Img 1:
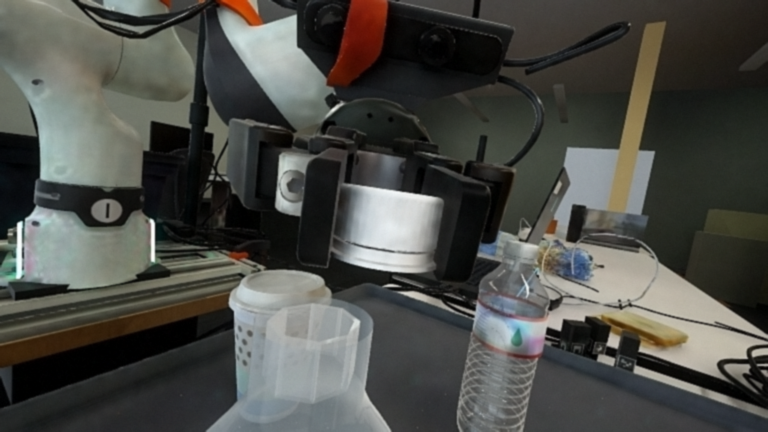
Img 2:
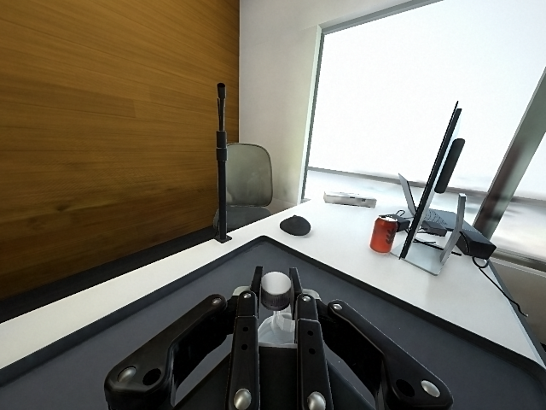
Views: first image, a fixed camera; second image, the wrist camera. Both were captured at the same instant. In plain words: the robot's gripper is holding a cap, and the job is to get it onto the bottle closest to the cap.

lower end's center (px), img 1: (381, 257)
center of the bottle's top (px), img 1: (315, 321)
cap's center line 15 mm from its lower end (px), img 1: (390, 196)
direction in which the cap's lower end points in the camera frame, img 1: [-0.15, 0.98, 0.09]
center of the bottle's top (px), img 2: (289, 310)
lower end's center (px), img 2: (275, 297)
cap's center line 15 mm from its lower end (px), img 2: (276, 283)
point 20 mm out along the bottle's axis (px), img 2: (291, 292)
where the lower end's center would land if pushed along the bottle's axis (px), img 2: (273, 311)
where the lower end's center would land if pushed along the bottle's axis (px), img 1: (373, 321)

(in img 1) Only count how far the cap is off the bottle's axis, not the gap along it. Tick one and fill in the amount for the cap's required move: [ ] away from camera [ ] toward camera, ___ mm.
Toward camera, 3 mm

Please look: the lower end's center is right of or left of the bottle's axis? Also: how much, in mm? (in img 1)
right, 14 mm

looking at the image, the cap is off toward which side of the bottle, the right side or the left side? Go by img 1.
the right side

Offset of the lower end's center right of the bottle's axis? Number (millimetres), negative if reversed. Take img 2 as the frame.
-13
